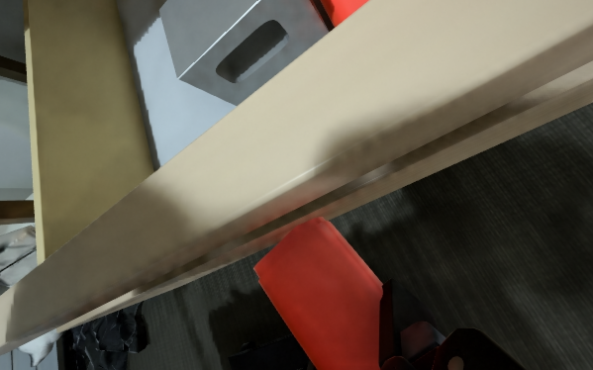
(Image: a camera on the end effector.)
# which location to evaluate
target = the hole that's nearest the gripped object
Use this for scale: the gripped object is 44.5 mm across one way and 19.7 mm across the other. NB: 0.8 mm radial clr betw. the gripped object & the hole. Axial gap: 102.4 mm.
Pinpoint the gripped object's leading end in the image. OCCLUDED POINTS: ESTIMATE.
(287, 240)
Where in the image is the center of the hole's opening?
(252, 55)
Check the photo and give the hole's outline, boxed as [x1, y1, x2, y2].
[215, 20, 288, 82]
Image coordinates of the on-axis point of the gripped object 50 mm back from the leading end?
(357, 334)
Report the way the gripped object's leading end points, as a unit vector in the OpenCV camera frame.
[-0.62, -0.69, 0.37]
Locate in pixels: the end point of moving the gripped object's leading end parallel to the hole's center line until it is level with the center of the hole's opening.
(231, 79)
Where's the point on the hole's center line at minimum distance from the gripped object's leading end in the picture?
(318, 227)
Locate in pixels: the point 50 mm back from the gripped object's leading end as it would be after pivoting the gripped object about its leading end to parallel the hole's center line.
(324, 349)
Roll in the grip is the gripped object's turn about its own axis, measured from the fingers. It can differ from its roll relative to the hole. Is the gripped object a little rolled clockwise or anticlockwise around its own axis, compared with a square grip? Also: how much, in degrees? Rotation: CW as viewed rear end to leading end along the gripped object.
clockwise, 12 deg
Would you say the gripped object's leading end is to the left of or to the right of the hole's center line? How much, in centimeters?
left, 1.6 cm
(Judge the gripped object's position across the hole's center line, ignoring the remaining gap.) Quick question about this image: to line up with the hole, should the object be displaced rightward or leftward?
It should be displaced rightward.
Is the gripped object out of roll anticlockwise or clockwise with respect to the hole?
clockwise
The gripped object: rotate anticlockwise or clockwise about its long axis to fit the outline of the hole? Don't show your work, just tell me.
anticlockwise
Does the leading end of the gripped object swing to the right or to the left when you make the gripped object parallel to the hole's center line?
right
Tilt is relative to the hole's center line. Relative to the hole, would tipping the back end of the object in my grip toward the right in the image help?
No
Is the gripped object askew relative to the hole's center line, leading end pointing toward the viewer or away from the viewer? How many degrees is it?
away, 10 deg
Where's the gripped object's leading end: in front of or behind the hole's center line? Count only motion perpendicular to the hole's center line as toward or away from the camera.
behind
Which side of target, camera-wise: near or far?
Far.
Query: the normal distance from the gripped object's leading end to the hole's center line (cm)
2.1 cm
